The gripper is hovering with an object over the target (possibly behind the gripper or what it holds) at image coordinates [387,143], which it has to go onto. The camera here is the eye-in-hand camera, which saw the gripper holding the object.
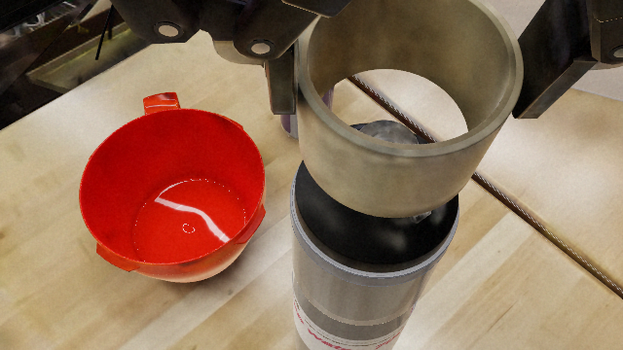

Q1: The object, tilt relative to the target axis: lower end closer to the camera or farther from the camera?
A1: Farther
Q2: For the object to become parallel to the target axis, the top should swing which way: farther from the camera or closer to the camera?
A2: Farther
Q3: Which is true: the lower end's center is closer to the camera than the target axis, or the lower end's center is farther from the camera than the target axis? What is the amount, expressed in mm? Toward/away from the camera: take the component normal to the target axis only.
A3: Farther, 0.5 mm
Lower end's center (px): [388, 134]
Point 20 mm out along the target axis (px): [395, 108]
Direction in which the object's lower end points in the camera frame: [0.02, 0.42, 0.91]
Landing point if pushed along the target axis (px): [386, 142]
